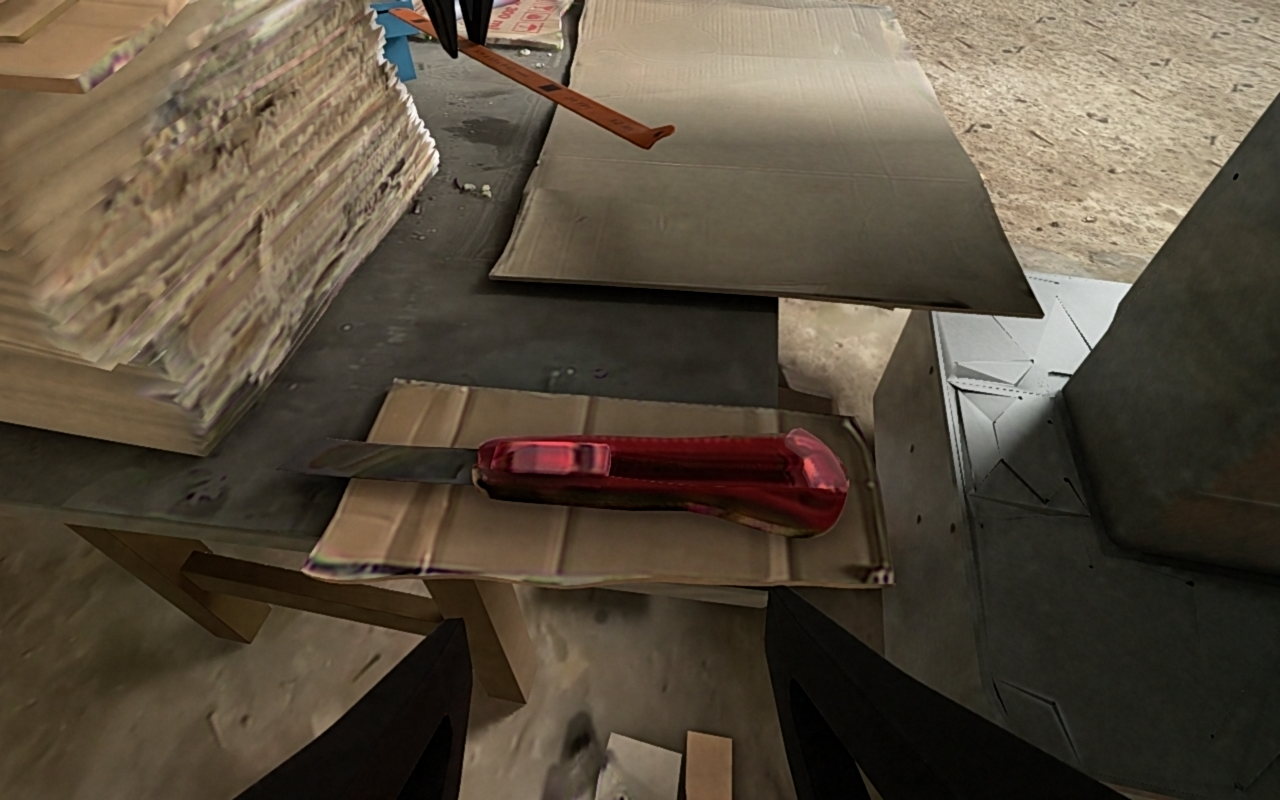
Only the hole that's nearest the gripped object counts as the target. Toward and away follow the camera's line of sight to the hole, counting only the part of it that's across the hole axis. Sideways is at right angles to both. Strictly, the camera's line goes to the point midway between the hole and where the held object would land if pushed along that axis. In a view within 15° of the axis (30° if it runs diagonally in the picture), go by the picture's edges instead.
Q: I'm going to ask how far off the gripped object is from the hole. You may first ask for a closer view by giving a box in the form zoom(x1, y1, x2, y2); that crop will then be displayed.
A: zoom(340, 0, 440, 100)
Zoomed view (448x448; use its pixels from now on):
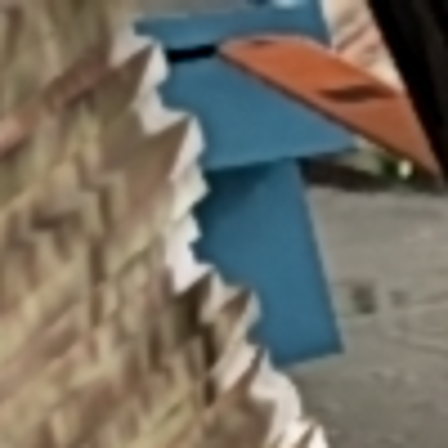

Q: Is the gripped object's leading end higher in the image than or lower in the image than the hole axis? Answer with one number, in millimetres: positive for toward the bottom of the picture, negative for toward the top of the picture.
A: -0.5
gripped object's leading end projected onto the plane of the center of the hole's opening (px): (217, 46)

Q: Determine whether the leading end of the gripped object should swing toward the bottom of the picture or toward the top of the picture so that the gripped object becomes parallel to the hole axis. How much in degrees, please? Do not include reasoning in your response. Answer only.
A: 9° down

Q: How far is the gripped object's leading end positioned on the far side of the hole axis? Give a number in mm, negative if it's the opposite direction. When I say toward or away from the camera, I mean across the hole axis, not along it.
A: +2.4
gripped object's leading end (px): (252, 41)
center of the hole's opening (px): (203, 52)
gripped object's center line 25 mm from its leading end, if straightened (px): (302, 34)
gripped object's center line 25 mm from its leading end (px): (303, 67)
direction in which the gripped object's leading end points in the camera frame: [-0.55, -0.55, 0.63]
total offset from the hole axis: 2.5 mm
